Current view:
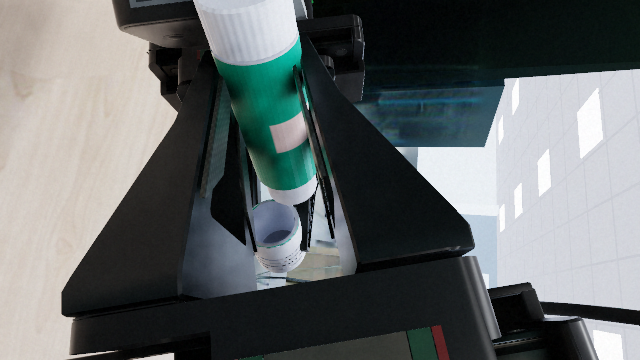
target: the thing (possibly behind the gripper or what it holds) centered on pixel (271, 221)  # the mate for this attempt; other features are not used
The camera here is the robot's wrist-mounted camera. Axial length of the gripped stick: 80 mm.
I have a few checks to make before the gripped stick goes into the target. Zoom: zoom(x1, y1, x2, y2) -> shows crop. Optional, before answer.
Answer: zoom(200, 40, 440, 280)
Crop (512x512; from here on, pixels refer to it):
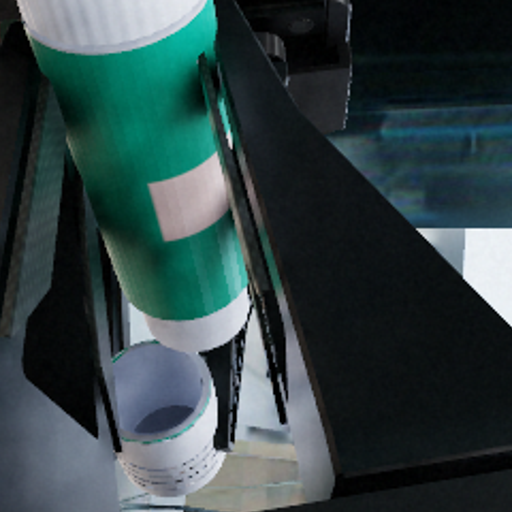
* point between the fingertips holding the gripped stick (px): [134, 44]
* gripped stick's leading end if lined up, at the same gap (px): [132, 335]
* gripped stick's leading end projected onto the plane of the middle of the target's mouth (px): [210, 362]
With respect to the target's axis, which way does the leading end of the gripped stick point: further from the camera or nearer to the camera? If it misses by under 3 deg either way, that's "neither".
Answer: neither
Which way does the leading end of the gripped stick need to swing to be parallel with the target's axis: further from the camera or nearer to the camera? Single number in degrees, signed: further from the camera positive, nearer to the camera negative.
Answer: +2
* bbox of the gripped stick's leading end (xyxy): [145, 268, 249, 352]
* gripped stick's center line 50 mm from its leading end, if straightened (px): [148, 103]
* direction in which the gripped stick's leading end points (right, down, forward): [0.10, 0.61, 0.79]
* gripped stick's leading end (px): [197, 308]
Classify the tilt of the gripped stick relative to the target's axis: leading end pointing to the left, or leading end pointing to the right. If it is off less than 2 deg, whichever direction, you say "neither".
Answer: neither
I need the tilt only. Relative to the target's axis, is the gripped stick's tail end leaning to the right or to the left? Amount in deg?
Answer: left, 1 deg
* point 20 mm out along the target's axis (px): [132, 335]
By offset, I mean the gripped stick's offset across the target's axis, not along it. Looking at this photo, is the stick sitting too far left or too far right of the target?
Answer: It's sitting too far right.
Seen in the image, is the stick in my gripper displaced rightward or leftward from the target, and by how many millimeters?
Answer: Rightward, 13.0 mm
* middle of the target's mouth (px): [152, 388]
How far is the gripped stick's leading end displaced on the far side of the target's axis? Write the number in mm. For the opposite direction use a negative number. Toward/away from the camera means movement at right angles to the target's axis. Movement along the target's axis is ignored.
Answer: +1.8
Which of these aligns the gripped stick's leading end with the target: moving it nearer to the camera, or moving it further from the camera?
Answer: nearer
